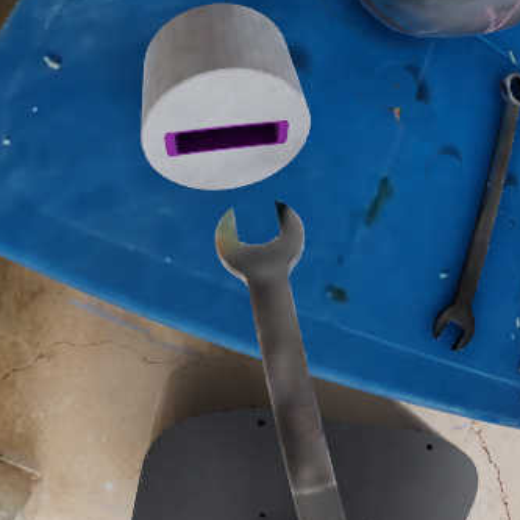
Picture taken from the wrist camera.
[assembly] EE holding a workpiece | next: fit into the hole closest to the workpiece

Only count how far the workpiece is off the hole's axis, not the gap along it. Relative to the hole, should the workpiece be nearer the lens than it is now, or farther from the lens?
Nearer

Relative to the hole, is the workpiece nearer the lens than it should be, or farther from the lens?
Farther

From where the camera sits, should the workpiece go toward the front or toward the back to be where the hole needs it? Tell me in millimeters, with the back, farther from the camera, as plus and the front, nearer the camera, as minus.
-20 mm

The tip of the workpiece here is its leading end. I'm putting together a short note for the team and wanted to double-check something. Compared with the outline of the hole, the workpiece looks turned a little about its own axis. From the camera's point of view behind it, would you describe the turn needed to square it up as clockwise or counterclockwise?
Clockwise

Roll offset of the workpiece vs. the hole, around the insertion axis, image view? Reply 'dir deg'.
ccw 6

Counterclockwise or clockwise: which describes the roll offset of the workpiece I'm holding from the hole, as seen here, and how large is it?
Counterclockwise, 6°.

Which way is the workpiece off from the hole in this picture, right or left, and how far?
Right, 4 mm
